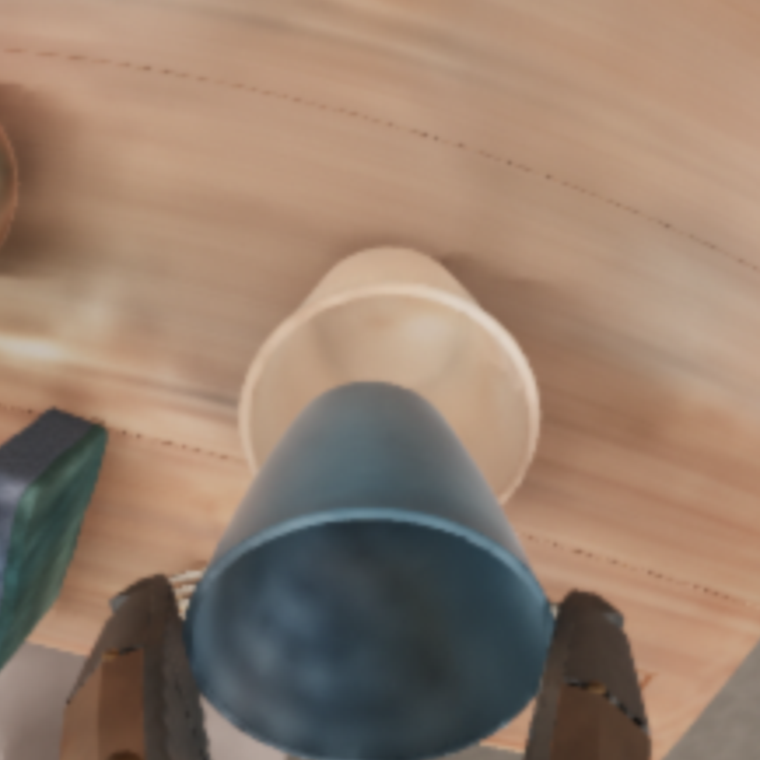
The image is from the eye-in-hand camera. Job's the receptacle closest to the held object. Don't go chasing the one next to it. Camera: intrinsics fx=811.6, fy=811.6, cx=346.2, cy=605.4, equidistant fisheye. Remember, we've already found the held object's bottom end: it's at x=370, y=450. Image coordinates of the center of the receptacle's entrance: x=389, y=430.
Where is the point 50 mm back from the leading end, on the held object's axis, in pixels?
x=369, y=561
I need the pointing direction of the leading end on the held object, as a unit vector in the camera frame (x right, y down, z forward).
[0.03, -0.69, 0.72]
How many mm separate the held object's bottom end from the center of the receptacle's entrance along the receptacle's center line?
3.0 mm
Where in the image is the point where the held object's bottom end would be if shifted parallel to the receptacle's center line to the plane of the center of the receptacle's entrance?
x=370, y=445
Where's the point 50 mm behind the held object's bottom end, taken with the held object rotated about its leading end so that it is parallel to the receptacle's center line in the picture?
x=367, y=553
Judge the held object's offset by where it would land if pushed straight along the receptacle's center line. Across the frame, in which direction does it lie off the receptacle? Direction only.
left
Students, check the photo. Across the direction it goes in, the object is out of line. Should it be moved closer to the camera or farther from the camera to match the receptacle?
Closer
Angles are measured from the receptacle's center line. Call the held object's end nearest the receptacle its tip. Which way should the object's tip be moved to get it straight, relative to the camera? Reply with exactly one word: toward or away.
away
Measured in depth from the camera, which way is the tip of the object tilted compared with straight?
Toward the camera
